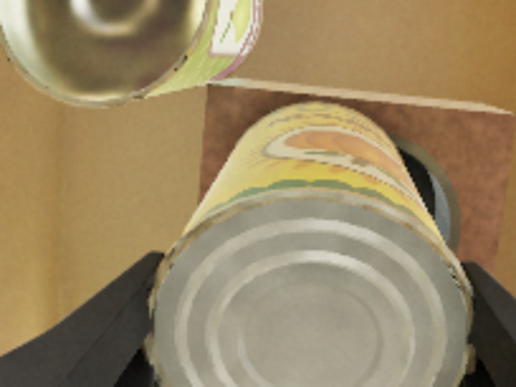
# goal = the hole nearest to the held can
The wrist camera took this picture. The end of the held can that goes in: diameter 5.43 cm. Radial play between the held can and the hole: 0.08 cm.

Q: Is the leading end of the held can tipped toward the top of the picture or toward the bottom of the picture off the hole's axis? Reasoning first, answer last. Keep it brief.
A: Leading end at [315, 193]
50 mm back along its center line: [313, 259]
If it were straight, that would be at [308, 244]
The difference has a component of 15.8 px toward the bottom of the picture
At about 4.37 px/mm, that's 15.8 / 4.37 = 3.6 mm
Its tail end leans asin(3.6 / 50) = 4° that way, so its leading end points toward the top of the picture
So: up
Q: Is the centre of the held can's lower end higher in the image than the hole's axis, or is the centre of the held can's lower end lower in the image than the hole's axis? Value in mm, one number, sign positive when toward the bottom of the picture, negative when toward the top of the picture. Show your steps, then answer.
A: Leading end at [315, 193], hole at [360, 229]
Gap along the axis ≈ 7.7 mm
Pushed straight in, it lands at [316, 187]
Its miss has a component of 41.8 px toward the top of the picture
Scale that way ≈ 3.14 px/mm
Offset = 41.8 / 3.14 = 13.3 mm
So: -13.3
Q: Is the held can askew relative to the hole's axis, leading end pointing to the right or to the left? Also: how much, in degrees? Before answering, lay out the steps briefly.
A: Leading end at [315, 193]
50 mm back along its center line: [313, 259]
If it were straight, that would be at [308, 244]
The difference has a component of 4.8 px to the right
At about 4.66 px/mm, that's 4.8 / 4.66 = 1.0 mm
Its tail end leans asin(1.0 / 50) = 1° that way, so its leading end points to the left
So: left, 1 deg
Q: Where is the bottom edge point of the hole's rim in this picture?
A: [359, 312]
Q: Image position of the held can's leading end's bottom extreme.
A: [315, 278]
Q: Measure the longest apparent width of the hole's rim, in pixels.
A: 180 px
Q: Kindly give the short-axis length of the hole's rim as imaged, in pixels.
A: 170 px
